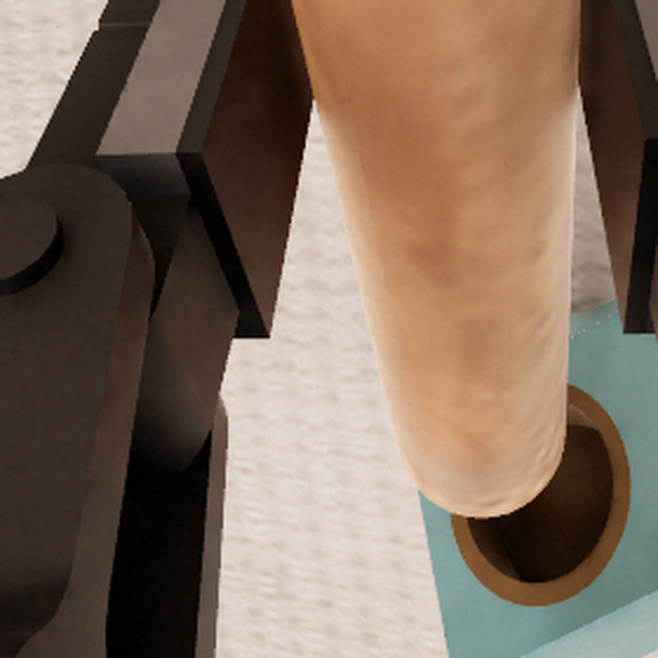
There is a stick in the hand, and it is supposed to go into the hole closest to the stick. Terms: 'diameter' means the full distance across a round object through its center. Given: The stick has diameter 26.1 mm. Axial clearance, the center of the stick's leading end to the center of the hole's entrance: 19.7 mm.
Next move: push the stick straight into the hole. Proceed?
No. Swing the stick's back end 18° down in the image and 19° farther from the camera, pivoting on its leading end. Shift the stick 2.0 mm down in the image and 1.6 mm closer to the camera. Then guide it straight in.
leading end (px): (479, 423)
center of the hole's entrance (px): (535, 483)
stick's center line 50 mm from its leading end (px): (460, 230)
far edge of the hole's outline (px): (478, 439)
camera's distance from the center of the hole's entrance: 16.7 cm
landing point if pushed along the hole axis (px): (534, 466)
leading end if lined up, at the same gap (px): (479, 441)
